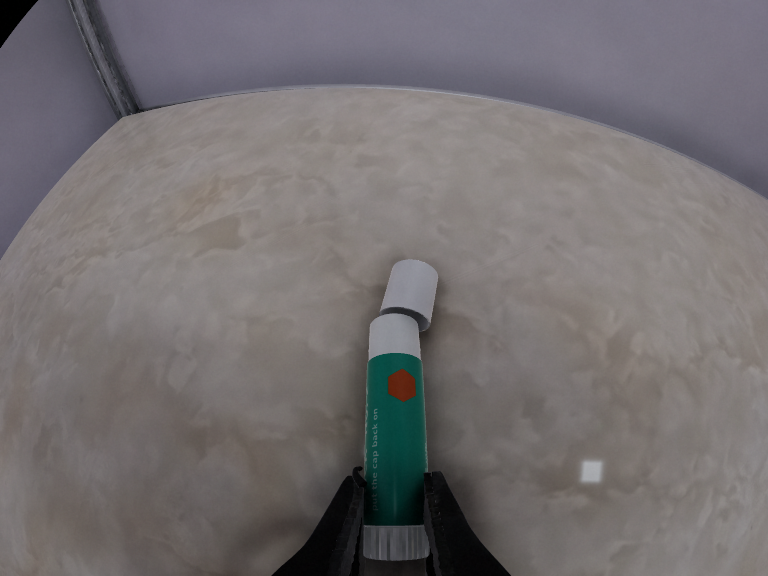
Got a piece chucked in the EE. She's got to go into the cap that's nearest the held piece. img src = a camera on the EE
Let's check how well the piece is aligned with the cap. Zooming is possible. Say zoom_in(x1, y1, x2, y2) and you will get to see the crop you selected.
zoom_in(260, 240, 520, 500)
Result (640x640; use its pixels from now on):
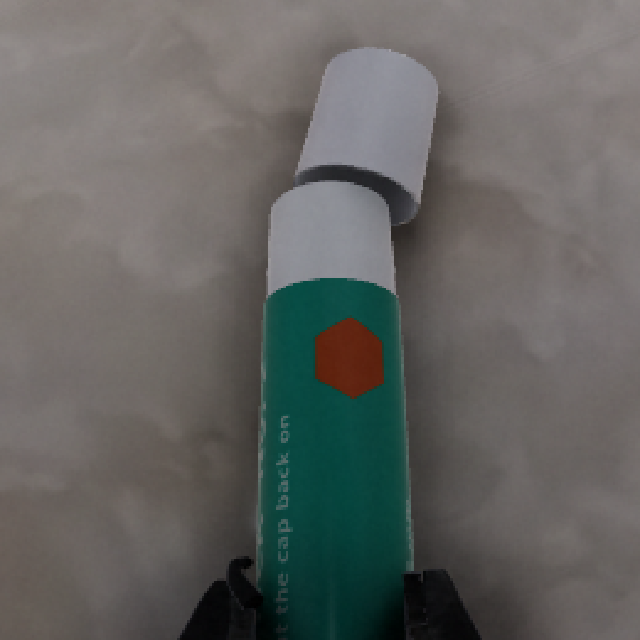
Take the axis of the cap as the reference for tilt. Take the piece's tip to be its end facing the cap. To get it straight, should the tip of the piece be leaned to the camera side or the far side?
Lean it 8° to the camera side.
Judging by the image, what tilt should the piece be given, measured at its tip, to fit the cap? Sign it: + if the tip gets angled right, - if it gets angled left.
13°
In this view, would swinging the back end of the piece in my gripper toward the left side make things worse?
No
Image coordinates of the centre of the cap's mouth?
(355, 197)
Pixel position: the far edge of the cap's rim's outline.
(348, 222)
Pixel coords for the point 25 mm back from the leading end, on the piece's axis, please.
(332, 369)
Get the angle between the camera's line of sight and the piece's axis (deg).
57°
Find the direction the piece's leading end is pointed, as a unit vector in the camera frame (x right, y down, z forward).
[0.00, -0.77, 0.63]
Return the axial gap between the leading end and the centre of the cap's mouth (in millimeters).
3.3 mm
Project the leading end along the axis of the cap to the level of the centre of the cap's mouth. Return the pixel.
(334, 194)
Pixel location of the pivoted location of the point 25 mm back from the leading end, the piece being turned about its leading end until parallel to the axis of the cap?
(289, 371)
